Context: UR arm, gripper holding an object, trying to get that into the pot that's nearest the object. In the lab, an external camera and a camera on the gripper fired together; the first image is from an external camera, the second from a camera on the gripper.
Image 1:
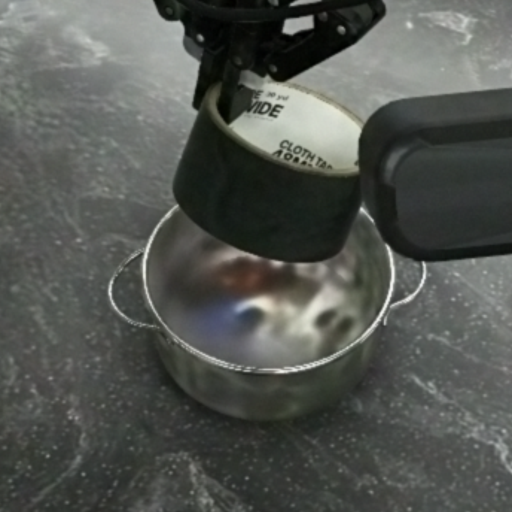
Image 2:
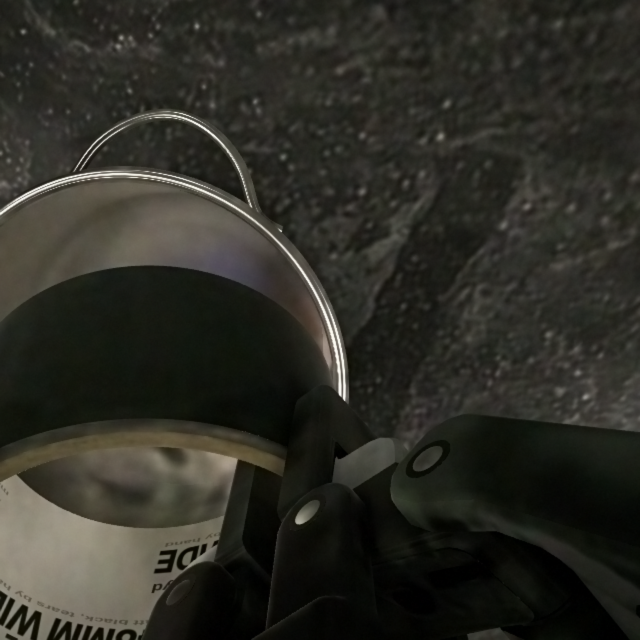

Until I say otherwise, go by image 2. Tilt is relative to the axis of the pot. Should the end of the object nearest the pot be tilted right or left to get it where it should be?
right
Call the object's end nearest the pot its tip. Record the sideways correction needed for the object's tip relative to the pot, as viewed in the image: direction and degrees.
Right, 12°
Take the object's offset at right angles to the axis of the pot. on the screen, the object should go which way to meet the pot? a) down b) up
b
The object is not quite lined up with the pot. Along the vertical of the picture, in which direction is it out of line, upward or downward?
Downward
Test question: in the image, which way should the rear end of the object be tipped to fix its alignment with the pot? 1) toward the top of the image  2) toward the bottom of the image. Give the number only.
1
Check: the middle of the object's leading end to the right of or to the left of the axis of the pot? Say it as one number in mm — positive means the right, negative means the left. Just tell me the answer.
15.6
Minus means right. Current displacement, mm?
-15.6 mm
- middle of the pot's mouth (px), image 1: (267, 269)
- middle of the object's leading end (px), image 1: (259, 210)
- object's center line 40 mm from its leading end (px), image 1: (287, 139)
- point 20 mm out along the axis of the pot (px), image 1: (268, 242)
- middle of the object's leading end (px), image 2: (158, 421)
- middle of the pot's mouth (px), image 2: (131, 387)
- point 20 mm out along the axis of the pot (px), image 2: (105, 409)
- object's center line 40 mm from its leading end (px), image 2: (150, 557)
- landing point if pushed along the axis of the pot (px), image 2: (185, 391)
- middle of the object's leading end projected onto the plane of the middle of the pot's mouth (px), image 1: (259, 245)
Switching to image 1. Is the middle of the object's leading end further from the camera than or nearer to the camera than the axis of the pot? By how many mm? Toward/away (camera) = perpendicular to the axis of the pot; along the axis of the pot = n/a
further, 15.0 mm
